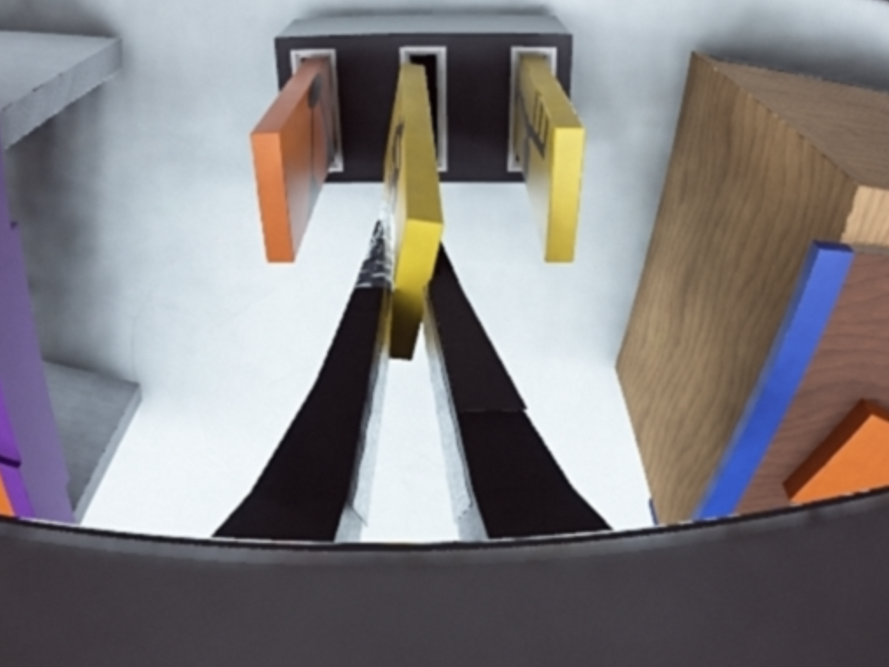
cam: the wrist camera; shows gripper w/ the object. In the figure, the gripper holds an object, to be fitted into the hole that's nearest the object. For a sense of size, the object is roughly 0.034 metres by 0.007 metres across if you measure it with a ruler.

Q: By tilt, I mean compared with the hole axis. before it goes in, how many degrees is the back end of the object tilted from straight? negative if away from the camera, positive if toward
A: -3.2°

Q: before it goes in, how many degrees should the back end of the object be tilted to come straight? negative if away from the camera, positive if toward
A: +3.2°

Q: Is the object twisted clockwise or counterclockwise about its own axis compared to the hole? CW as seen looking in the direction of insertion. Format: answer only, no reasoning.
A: clockwise

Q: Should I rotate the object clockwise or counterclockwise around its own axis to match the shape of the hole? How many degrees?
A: 11.3° counterclockwise

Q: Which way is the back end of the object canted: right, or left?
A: It's canted right.

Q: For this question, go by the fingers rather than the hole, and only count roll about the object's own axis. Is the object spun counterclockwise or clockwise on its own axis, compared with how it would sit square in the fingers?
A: clockwise
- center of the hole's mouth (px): (424, 110)
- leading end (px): (403, 115)
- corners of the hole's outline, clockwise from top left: (405, 52), (439, 52), (441, 165), (409, 166)
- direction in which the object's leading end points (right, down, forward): [0.02, -0.53, 0.85]
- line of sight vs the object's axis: 22.1°
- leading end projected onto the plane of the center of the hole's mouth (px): (404, 110)
